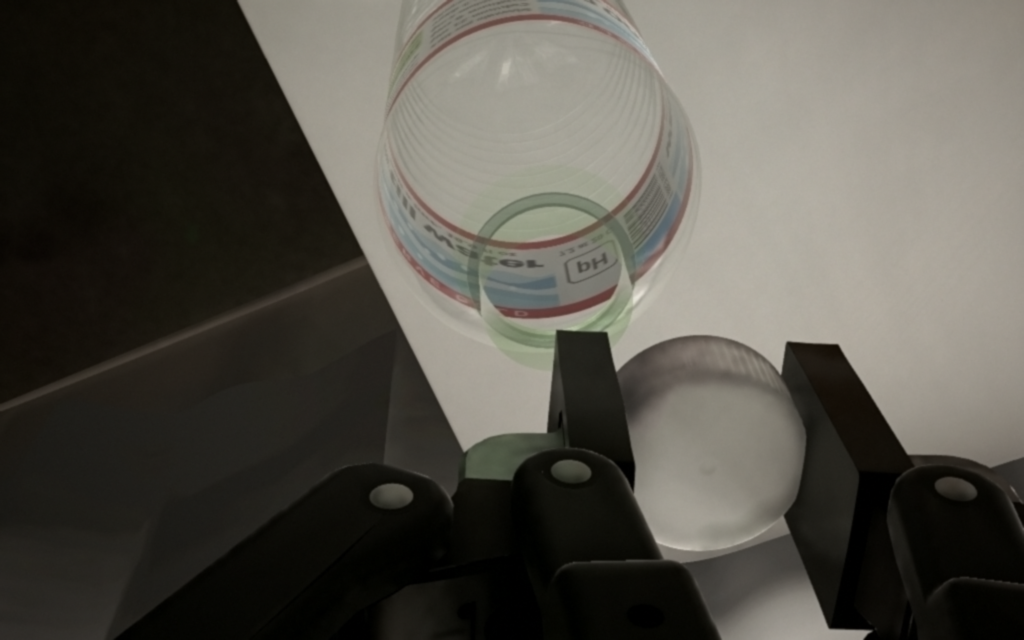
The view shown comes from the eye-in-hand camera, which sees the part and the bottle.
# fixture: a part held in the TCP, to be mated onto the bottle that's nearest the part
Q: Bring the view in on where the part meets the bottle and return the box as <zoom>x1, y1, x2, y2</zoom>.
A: <zoom>404, 20, 1024, 640</zoom>
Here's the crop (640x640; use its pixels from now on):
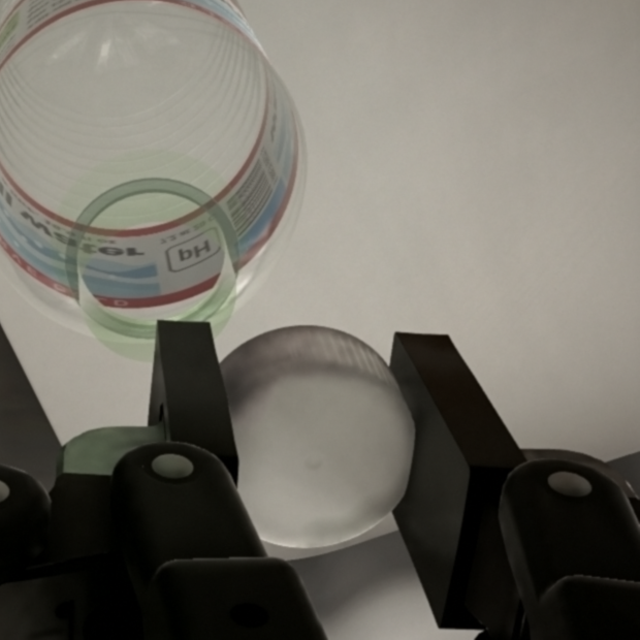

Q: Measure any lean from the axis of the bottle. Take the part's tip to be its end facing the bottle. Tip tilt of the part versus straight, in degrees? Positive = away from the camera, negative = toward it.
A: +5°

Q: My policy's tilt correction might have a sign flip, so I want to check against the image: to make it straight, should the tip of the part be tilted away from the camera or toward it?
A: The tip should be tilted toward the camera.

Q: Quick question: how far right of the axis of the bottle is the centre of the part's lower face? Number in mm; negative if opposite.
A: 15.2

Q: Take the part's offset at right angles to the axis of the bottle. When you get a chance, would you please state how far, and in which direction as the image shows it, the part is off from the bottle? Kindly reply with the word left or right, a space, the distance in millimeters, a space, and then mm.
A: right 15.2 mm

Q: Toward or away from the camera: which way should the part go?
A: Toward the camera
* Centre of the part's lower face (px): (298, 419)
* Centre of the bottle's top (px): (152, 263)
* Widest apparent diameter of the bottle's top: 176 px
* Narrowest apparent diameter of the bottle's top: 155 px
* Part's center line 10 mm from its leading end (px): (311, 457)
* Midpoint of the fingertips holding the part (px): (293, 387)
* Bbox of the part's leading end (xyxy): [196, 324, 401, 507]
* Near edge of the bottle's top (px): (132, 183)
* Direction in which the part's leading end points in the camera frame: [-0.01, -0.39, 0.92]

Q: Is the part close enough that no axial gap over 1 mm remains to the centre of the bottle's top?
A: No
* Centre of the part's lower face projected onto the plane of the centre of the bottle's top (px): (255, 283)
